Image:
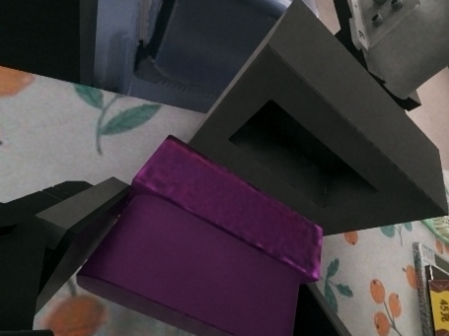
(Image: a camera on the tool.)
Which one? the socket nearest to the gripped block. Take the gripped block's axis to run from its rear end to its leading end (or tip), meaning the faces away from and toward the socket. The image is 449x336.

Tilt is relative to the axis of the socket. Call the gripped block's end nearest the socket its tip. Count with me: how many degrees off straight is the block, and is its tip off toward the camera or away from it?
7 degrees, away from the camera.
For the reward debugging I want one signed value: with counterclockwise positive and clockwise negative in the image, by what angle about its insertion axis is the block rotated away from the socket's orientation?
4°
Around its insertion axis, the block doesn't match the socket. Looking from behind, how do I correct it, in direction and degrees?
Clockwise by 4°
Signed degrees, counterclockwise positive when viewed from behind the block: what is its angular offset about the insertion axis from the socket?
+4
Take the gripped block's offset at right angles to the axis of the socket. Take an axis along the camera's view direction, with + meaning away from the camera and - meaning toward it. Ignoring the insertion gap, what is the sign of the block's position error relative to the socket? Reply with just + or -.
-
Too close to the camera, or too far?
Too close.
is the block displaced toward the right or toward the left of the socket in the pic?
toward the left
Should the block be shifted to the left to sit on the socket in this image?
No
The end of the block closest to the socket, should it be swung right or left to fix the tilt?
It should be swung right.
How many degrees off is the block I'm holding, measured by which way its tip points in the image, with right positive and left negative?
-3°
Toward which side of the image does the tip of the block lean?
Left
